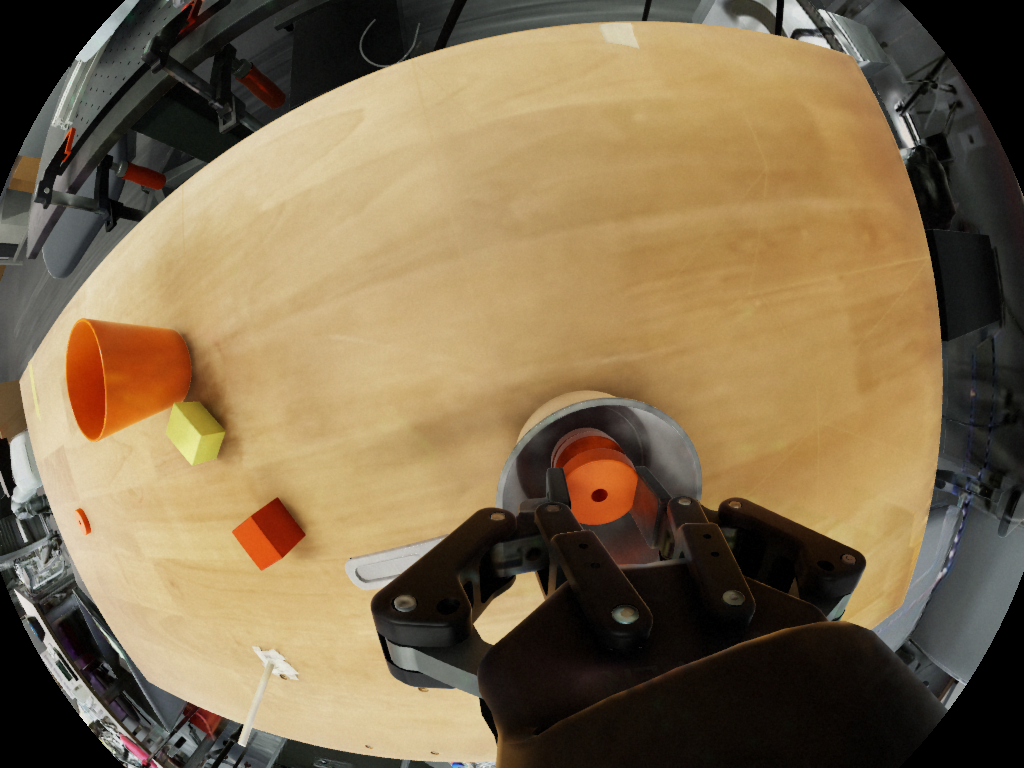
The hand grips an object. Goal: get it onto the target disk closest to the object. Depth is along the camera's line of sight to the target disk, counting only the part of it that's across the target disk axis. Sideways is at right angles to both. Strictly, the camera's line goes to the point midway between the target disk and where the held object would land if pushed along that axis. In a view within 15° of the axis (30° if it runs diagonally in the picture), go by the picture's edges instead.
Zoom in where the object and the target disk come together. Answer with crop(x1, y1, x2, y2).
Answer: crop(540, 420, 670, 550)
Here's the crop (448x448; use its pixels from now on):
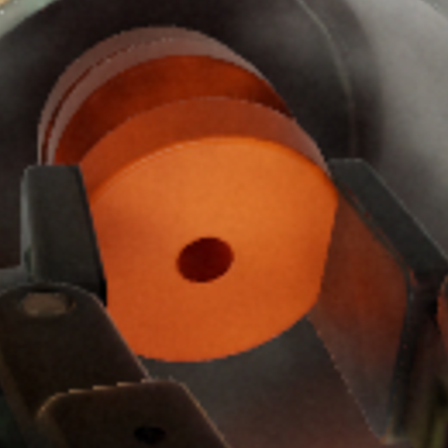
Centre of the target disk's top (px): (180, 180)
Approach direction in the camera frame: [0.03, -0.13, 0.99]
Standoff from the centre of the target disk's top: 12.4 mm
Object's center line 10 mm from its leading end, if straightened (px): (209, 242)
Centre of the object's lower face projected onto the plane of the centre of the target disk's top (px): (179, 179)

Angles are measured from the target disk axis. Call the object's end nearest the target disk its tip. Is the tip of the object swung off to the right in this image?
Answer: Yes.

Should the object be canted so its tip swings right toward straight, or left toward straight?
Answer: Left

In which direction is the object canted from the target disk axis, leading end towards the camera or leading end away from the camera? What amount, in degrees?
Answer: 12 degrees towards

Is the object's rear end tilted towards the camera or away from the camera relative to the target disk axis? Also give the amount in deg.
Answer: 12 degrees away
